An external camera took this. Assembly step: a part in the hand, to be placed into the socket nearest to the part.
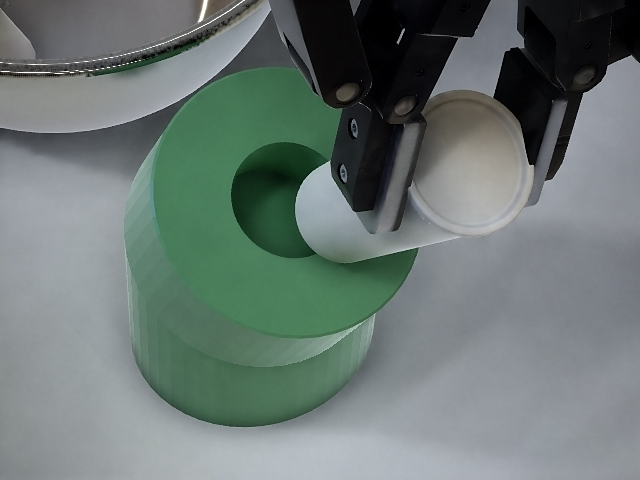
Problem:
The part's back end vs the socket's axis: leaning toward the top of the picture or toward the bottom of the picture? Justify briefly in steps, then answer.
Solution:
Leading end at (341, 212)
50 mm back along its center line: (419, 181)
If it were straight, that would be at (399, 157)
The difference has a component of 21.9 px toward the bottom of the picture
At about 3.7 px/mm, that's 21.9 / 3.7 = 5.9 mm
Its back end leans asin(5.9 / 50) = 7° that way, so its leading end points toward the top of the picture
Answer: down

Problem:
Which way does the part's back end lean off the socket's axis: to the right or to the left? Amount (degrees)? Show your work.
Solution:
Leading end at (341, 212)
50 mm back along its center line: (419, 181)
If it were straight, that would be at (399, 157)
The difference has a component of 20.5 px to the right
At about 3.7 px/mm, that's 20.5 / 3.7 = 5.5 mm
Its back end leans asin(5.5 / 50) = 6° that way, so its leading end points to the left
Answer: right, 6 degrees

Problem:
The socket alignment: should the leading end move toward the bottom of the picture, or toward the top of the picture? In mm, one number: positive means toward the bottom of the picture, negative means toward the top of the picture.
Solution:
-3.6

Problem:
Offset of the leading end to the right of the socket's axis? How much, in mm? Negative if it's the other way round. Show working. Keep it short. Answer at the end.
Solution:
Leading end at (341, 212), socket at (289, 199)
Gap along the axis ≈ 3.4 mm
Pushed straight in, it lands at (337, 216)
Its miss has a component of 48.1 px to the right
Scale that way ≈ 3.44 px/mm
Offset = 48.1 / 3.44 = 14.0 mm
Answer: 14.0
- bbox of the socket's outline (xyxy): [231, 142, 347, 257]
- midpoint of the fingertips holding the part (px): (436, 197)
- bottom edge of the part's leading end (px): (339, 263)
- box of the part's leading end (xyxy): [294, 162, 387, 263]
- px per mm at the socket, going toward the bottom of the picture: 3.4
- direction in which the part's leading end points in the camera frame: [-0.39, 0.15, 0.91]
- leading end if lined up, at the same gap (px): (293, 196)
